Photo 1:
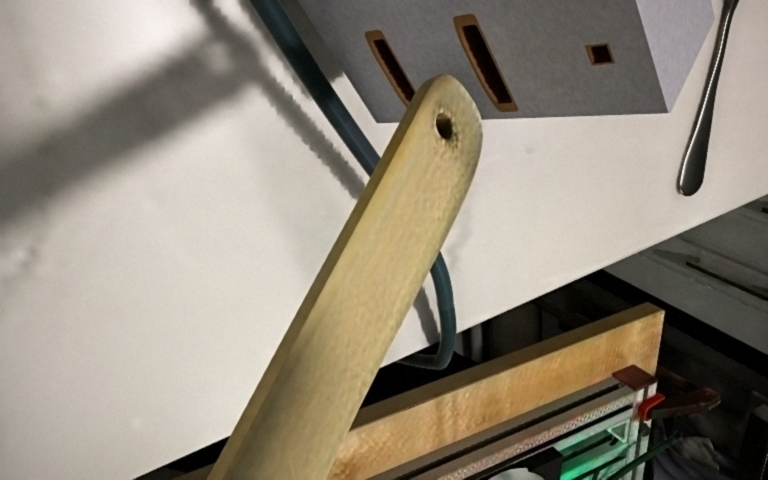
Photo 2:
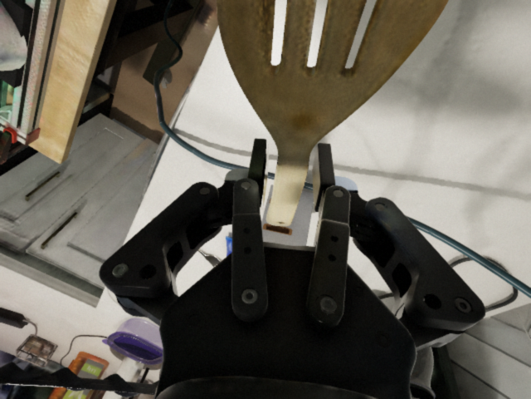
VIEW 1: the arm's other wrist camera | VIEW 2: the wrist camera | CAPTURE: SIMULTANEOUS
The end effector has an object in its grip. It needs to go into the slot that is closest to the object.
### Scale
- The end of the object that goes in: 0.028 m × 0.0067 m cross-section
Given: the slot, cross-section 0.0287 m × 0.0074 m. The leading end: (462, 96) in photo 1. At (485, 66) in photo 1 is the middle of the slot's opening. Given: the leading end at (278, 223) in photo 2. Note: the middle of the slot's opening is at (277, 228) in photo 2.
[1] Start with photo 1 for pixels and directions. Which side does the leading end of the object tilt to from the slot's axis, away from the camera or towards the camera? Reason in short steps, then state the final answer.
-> If it were straight, the object would be seen about 51° from end-on
It's seen about 43° from end-on
Its rear end leans 51 - 43 = 8° towards the camera, so its leading end points away from the camera
Answer: away

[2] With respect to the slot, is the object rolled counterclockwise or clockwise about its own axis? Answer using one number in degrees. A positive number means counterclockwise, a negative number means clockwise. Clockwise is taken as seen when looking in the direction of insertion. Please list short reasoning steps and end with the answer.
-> Across its leading end, its midline runs from (449, 77) to (474, 115)
Matched to the slot, that would run from (452, 76) to (472, 116)
So it's rolled about 7° counterclockwise
Answer: 7

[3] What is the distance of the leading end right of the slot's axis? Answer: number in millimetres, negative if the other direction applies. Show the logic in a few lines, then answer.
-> Leading end at (462, 96), slot at (485, 66)
Gap along the axis ≈ 13.6 mm
Pushed straight in, it lands at (483, 66)
Its miss has a component of 1.5 px left
Scale that way ≈ 3.35 px/mm
Offset = 1.5 / 3.35 = 0.4 mm
Answer: -0.4

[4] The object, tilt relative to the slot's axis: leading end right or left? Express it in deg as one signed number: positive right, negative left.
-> -6
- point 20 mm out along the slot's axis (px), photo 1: (454, 111)
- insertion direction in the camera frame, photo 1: [0.50, -0.75, 0.42]
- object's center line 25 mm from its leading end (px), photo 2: (279, 218)
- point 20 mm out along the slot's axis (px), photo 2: (278, 221)
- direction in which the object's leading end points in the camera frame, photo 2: [0.00, 0.31, 0.95]
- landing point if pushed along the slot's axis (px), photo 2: (277, 228)
